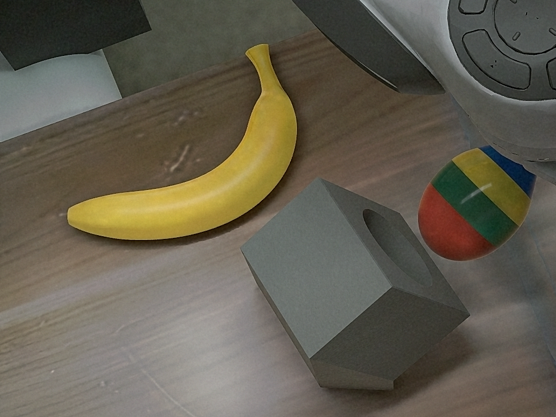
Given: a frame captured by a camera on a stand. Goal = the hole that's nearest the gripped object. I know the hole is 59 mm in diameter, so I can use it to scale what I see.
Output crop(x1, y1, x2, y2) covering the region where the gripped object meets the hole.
crop(260, 130, 540, 410)
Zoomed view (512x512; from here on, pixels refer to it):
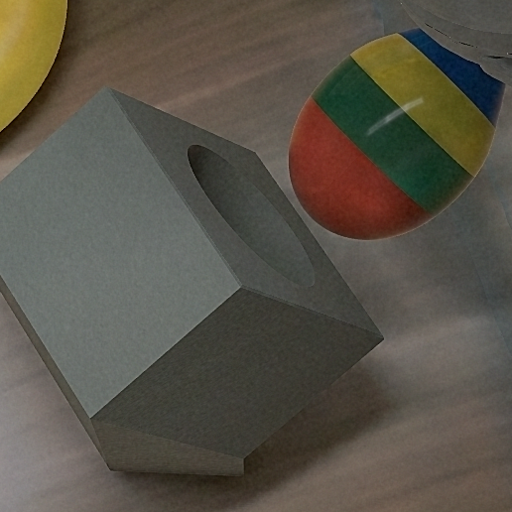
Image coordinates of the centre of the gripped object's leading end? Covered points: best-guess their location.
(311, 218)
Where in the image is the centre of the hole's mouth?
(251, 215)
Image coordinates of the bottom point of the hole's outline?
(313, 284)
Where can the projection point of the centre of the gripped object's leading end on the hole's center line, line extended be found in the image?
(283, 187)
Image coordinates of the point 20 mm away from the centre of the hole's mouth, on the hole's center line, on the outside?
(297, 174)
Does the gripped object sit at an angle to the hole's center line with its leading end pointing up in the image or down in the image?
Down
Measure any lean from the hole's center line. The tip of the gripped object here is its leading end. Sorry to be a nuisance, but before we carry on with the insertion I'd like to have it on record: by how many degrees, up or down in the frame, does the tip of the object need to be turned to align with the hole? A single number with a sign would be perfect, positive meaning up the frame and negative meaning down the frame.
+5°
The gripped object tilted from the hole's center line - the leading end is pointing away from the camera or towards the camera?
Towards
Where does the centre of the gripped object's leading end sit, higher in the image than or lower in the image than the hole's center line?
Lower
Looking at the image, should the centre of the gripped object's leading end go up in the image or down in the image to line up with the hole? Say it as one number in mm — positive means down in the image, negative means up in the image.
-13.4
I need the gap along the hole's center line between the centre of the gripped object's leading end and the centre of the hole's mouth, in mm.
13.8
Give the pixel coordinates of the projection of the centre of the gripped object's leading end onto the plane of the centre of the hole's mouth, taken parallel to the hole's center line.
(280, 246)
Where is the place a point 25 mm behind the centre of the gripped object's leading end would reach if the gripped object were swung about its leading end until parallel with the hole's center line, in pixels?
(370, 167)
